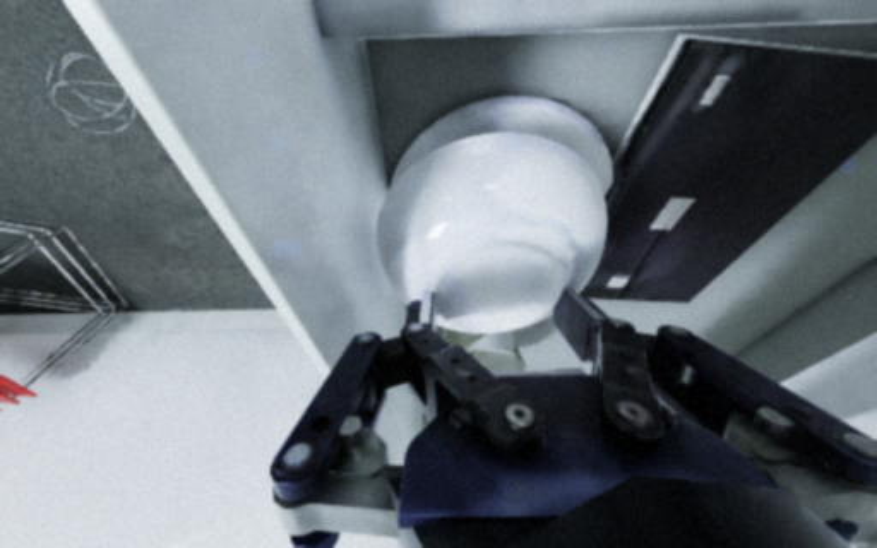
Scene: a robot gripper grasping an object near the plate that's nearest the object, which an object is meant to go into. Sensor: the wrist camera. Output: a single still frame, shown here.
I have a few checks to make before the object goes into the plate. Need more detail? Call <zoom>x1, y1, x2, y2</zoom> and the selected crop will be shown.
<zoom>180, 0, 700, 520</zoom>
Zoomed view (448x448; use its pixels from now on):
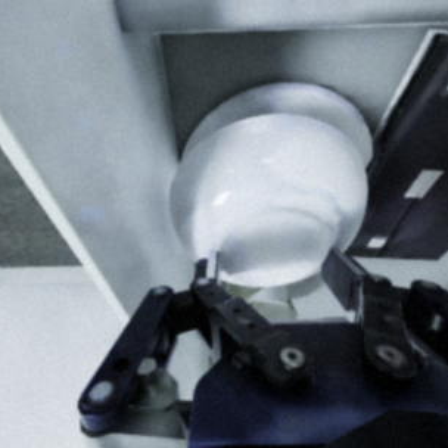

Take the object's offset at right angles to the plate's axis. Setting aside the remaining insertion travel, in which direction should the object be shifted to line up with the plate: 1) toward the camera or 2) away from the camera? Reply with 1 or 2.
2

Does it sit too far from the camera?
No.

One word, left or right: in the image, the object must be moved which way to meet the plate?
right

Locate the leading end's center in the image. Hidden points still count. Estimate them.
[264, 212]

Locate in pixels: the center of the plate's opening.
[272, 187]

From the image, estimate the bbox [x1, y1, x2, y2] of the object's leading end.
[168, 114, 366, 269]

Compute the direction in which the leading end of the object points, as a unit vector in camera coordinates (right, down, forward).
[-0.02, -0.72, 0.69]

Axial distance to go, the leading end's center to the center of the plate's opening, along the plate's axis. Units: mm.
52 mm

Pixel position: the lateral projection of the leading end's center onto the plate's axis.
[282, 228]

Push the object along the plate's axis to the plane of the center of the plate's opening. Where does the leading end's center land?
[257, 171]

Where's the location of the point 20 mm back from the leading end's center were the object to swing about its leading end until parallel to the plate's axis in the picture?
[268, 232]
